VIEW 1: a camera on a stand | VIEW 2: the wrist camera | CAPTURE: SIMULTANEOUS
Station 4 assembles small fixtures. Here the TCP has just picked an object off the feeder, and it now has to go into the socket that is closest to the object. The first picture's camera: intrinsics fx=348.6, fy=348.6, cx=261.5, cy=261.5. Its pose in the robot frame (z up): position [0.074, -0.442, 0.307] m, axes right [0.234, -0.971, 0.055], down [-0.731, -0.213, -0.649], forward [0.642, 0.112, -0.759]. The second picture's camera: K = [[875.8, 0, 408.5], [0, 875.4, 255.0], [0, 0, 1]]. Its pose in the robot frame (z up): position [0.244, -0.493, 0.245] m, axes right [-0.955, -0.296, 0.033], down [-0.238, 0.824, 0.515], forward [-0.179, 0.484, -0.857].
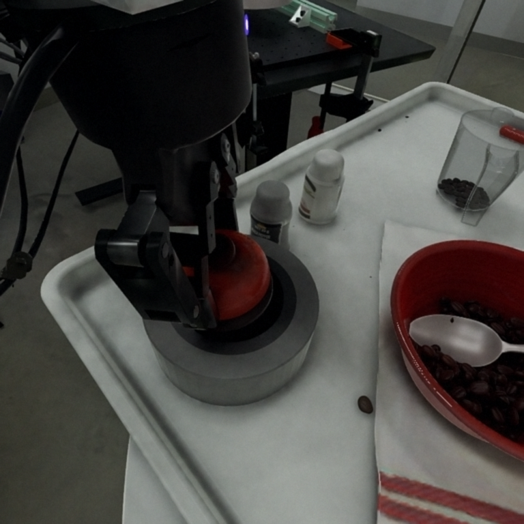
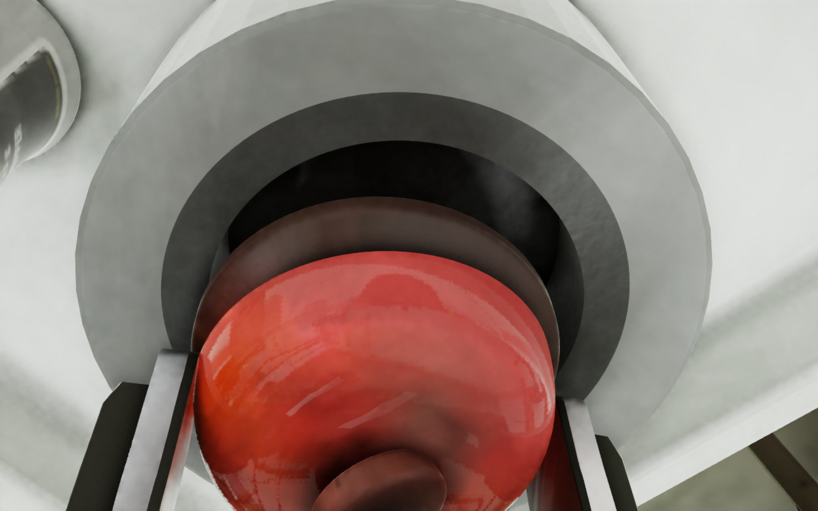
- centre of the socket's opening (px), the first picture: (232, 294)
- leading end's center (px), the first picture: (222, 287)
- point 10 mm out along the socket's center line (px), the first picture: (231, 286)
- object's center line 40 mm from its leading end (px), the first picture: (217, 249)
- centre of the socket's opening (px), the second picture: (397, 313)
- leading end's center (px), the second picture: (376, 352)
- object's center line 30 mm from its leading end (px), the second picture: (378, 464)
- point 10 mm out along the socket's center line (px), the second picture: (398, 343)
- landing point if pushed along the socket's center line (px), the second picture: (376, 341)
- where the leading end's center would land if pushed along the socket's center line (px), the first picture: (222, 290)
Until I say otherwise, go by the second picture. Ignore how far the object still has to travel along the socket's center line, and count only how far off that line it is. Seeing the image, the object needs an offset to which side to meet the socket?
The right
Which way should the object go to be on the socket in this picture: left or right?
right
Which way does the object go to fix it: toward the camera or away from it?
Toward the camera, 6.9 mm.
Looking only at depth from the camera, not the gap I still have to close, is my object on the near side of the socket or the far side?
It's on the far side.
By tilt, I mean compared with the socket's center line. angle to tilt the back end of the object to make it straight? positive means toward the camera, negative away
+2°
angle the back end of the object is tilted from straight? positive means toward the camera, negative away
-2°
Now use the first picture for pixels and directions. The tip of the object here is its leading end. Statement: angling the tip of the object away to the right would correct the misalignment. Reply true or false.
false
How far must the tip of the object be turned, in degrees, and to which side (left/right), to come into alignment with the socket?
3 degrees, left
